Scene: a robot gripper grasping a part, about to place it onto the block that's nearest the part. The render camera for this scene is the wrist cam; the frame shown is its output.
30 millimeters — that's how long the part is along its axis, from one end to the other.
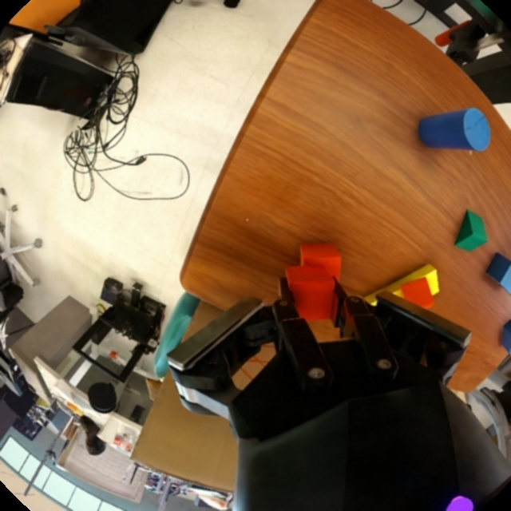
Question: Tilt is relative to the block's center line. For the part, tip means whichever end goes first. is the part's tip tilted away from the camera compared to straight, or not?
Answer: yes
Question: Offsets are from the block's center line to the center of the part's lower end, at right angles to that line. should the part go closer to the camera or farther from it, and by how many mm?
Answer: closer to the camera, 1.3 mm
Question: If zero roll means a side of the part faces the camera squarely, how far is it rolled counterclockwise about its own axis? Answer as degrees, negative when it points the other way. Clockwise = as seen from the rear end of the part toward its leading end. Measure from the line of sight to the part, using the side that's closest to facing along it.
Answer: -19.2
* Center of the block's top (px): (322, 275)
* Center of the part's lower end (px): (305, 283)
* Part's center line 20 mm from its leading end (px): (309, 295)
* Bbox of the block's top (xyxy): [303, 256, 341, 292]
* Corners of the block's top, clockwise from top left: (303, 257), (341, 256), (338, 290), (303, 292)
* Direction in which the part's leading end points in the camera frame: [0.04, -0.30, 0.95]
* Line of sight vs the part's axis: 26.2°
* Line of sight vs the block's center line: 29.7°
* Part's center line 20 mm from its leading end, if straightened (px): (307, 297)
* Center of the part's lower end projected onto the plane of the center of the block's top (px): (304, 281)
